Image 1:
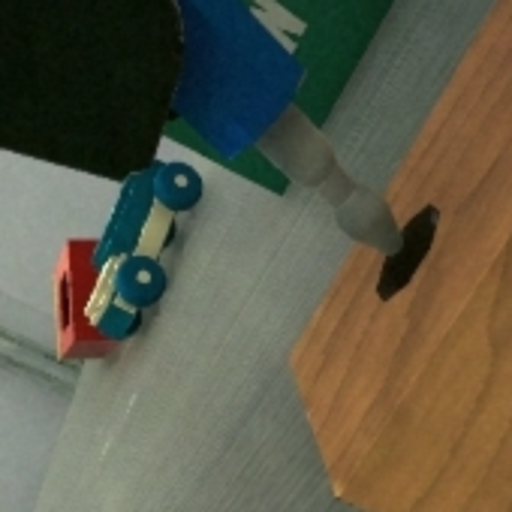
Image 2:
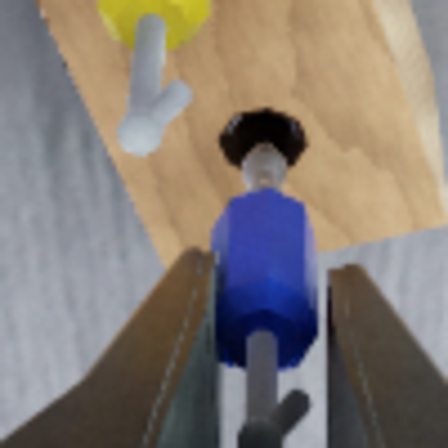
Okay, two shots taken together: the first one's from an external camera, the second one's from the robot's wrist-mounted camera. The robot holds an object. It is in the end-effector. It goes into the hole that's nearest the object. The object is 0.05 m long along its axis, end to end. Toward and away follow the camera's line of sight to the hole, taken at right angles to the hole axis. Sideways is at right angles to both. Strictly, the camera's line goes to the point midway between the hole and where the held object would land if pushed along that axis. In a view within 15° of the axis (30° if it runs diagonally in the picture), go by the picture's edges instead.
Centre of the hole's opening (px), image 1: (406, 253)
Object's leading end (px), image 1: (397, 249)
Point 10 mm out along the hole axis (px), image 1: (310, 203)
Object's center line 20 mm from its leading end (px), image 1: (238, 88)
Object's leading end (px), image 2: (265, 148)
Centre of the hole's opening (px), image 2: (263, 142)
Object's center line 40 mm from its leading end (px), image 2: (261, 378)
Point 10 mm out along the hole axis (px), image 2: (262, 212)
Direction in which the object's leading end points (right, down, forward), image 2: [-0.05, -0.27, 0.96]
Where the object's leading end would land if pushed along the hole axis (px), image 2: (265, 141)
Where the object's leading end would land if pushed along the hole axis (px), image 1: (407, 254)
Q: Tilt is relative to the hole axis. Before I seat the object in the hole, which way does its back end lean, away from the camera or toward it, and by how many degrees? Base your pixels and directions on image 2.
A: Toward the camera, by 17 degrees.
